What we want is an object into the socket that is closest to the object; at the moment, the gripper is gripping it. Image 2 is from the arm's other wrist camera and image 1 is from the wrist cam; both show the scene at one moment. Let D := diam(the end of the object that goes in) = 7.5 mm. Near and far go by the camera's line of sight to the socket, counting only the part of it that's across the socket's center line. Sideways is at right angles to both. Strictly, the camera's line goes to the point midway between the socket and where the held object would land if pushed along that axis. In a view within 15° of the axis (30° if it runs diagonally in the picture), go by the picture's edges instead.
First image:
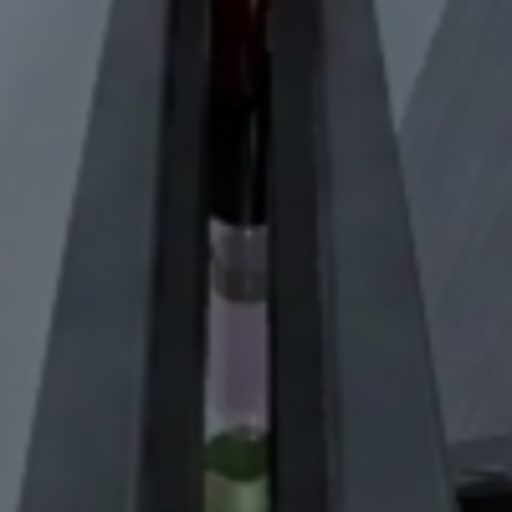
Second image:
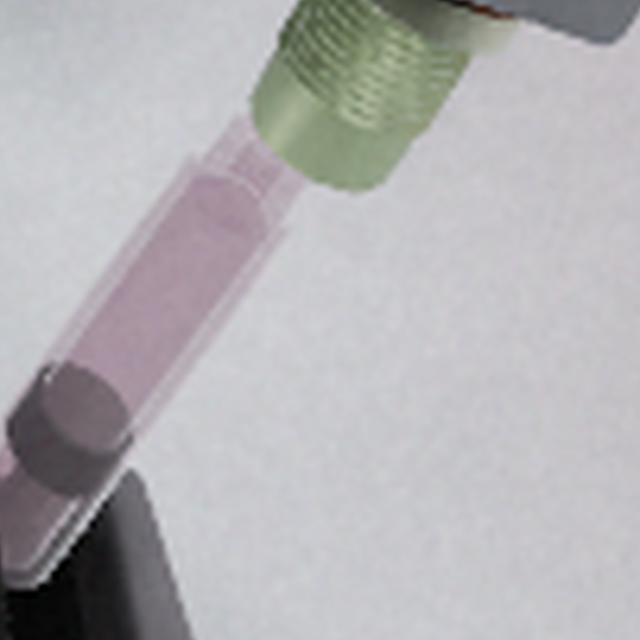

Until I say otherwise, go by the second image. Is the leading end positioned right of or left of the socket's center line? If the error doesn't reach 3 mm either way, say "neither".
neither
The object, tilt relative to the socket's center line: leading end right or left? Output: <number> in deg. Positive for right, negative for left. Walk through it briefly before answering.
Leading end at [269, 150]
20 mm back along its center line: [82, 412]
If it were straight, that would be at [108, 415]
The difference has a component of 24.0 px left
At about 17.73 px/mm, that's 24.0 / 17.73 = 1.4 mm
Its back end leans asin(1.4 / 20) = 4° that way, so its leading end points right
So: +4
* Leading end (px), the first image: [246, 418]
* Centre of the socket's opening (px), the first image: [241, 453]
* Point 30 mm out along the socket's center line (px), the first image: [209, 231]
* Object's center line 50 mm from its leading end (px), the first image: [247, 4]
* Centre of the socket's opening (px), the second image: [315, 140]
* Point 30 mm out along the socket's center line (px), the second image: [70, 537]
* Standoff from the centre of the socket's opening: 2.8 mm
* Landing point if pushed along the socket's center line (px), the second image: [294, 110]
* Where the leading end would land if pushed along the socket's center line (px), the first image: [249, 437]
